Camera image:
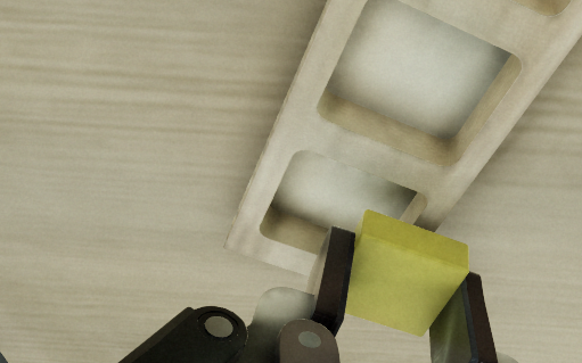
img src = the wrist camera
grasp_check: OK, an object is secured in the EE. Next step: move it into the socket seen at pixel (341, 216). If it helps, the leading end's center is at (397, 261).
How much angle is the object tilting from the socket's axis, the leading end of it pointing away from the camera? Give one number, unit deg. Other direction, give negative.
4
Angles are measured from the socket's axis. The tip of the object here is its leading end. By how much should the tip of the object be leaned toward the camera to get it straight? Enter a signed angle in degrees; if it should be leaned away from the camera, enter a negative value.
4°
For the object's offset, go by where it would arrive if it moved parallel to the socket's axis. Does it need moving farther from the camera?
No.
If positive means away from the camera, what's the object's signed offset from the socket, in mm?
+7.6 mm
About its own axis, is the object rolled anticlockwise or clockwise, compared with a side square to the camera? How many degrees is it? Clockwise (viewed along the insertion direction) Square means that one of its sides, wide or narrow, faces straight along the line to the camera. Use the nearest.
18° clockwise
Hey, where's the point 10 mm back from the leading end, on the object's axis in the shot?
(394, 287)
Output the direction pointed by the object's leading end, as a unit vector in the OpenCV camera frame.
[0.03, -0.58, 0.81]
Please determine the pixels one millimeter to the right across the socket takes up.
3.5
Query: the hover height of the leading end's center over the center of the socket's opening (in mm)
7.5
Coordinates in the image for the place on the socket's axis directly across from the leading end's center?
(337, 236)
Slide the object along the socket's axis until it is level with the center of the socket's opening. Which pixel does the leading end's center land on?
(399, 241)
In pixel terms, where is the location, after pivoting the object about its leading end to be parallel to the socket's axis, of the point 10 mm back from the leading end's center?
(394, 289)
